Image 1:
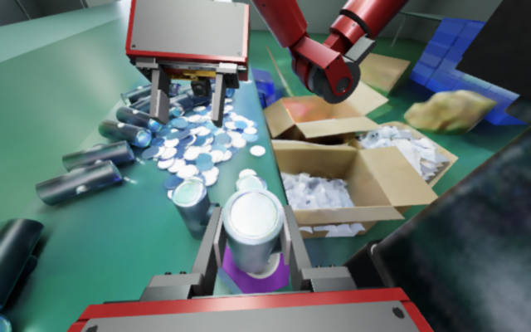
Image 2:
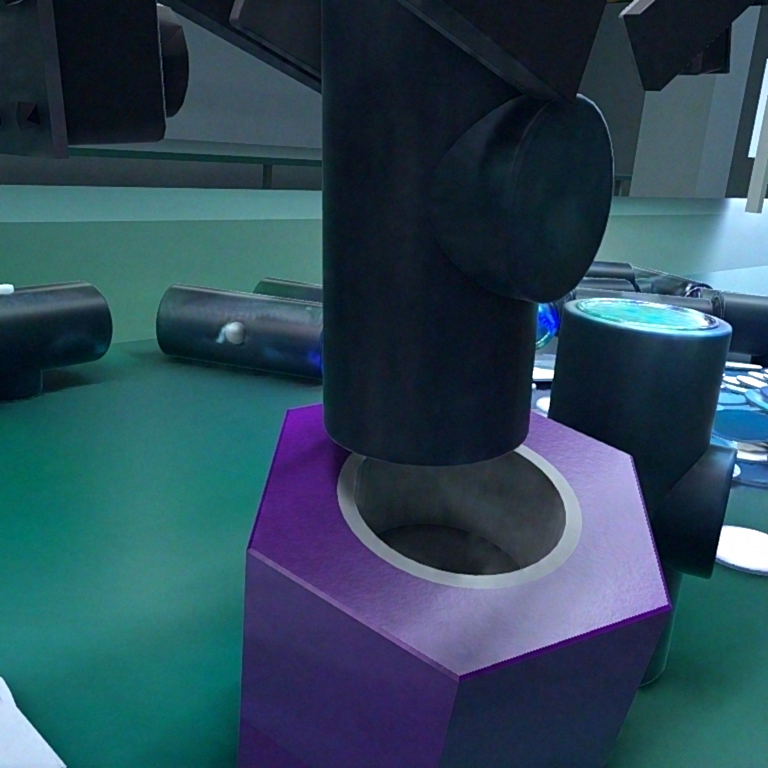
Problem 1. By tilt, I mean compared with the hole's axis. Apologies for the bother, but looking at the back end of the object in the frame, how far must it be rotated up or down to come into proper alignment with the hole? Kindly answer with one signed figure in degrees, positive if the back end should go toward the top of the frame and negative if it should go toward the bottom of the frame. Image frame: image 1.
-4°
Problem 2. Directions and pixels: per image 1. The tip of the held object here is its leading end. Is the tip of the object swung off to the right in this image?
Yes.
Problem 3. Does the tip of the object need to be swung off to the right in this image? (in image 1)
No.
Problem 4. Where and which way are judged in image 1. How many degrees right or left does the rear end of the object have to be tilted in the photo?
14° right.
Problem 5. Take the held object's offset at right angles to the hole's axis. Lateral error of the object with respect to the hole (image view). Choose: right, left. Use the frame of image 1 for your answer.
Left
